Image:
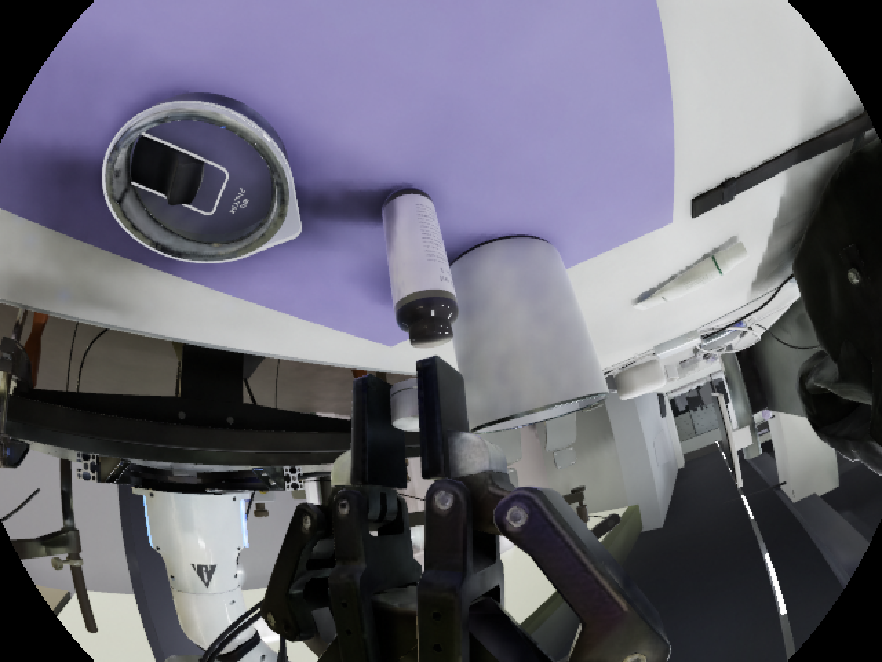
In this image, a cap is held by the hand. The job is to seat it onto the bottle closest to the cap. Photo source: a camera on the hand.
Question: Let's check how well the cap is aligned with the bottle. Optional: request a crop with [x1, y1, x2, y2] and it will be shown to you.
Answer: [340, 280, 490, 430]
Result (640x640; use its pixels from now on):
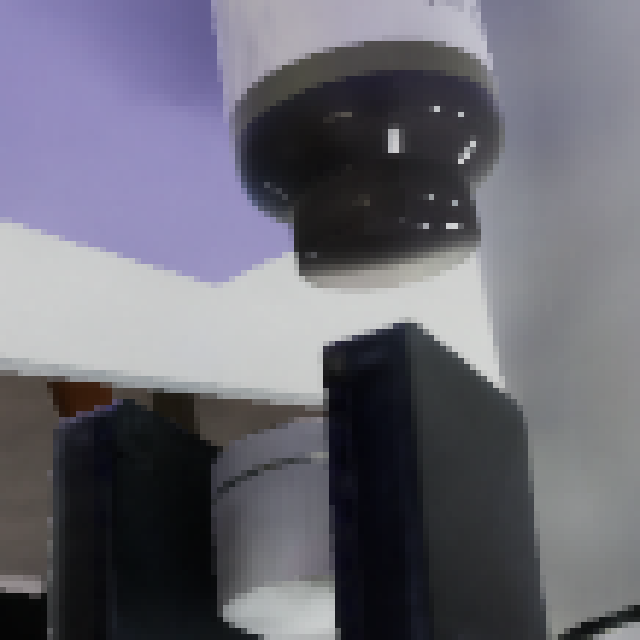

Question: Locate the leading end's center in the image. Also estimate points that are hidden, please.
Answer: (338, 465)

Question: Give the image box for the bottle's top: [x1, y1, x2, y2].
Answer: [298, 215, 480, 291]

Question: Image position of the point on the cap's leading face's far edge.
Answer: (347, 508)

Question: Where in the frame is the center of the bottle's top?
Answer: (389, 255)

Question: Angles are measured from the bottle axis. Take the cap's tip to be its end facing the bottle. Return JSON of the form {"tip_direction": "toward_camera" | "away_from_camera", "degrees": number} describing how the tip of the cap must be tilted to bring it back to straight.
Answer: {"tip_direction": "toward_camera", "degrees": 9}

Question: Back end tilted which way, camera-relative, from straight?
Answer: Toward the camera.

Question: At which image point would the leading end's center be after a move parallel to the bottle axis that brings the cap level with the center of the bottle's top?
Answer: (310, 297)

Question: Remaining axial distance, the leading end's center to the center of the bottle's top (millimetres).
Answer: 15.6 mm

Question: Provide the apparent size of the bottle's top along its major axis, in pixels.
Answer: 185 px

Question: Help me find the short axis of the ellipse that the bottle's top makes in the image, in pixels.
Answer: 68 px

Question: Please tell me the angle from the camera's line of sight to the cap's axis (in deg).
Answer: 68 degrees

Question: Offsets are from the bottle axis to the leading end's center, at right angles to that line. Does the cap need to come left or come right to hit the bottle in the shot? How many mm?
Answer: Right, 7.4 mm

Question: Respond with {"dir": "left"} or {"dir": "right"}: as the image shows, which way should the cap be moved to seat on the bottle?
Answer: {"dir": "right"}

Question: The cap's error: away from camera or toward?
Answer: Away from the camera.

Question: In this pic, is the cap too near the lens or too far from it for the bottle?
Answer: Too far

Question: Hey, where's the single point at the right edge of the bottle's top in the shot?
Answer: (482, 239)

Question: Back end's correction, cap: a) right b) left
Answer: a

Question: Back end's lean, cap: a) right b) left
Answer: b

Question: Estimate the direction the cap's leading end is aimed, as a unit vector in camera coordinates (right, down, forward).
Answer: [-0.08, -0.84, 0.53]

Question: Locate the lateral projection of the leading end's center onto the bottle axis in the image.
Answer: (421, 430)

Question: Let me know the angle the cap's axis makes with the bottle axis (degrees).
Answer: 10 degrees
